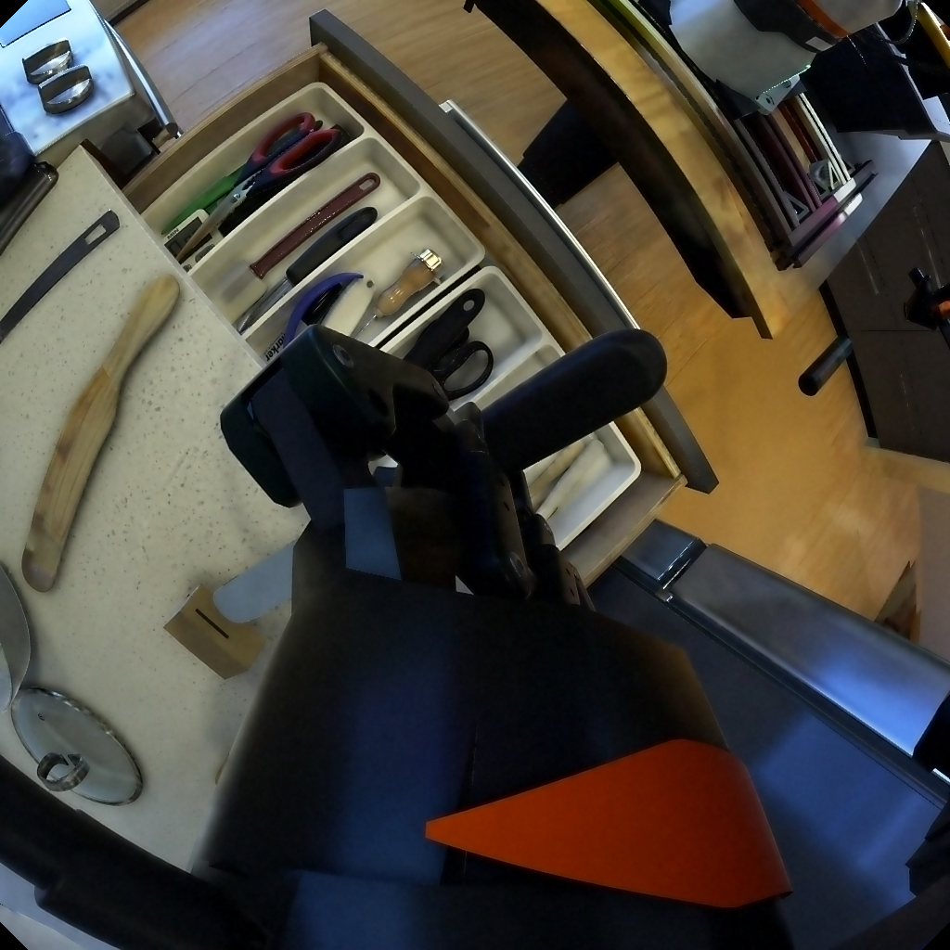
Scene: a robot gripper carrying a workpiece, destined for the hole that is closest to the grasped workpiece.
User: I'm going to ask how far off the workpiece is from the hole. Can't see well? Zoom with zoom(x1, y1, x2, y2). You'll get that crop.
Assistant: zoom(180, 540, 300, 660)
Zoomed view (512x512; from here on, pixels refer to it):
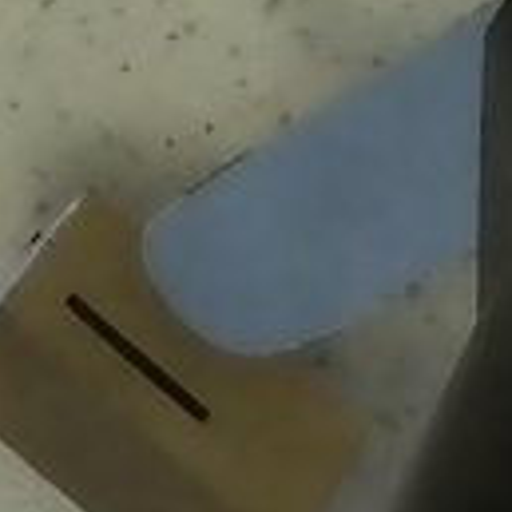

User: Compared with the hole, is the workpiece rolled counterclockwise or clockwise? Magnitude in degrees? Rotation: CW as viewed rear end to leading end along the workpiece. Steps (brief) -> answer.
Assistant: Across its leading end, its midline runs from [148, 282] to [205, 343]
Matched to the hole, that would run from [146, 284] to [206, 341]
So it's rolled about 4° clockwise
So: clockwise, 4 degrees

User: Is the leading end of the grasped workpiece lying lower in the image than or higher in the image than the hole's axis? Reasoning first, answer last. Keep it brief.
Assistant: Leading end at [176, 313], hole at [138, 359]
Gap along the axis ≈ 16.9 mm
Pushed straight in, it lands at [140, 340]
Its miss has a component of 18.1 px up in the image
Scale that way ≈ 5.8 px/mm
Offset = 18.1 / 5.8 = 3.1 mm
So: higher

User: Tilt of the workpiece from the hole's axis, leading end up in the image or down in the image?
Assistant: down

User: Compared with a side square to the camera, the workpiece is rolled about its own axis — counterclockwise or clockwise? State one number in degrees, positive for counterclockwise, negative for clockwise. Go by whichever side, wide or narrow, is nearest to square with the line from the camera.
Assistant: 14

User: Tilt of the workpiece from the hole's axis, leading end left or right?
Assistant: left
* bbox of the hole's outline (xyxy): [66, 296, 209, 421]
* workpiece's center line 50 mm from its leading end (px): [346, 204]
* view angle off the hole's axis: 25 degrees
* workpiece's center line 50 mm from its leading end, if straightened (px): [307, 214]
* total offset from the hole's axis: 3.2 mm
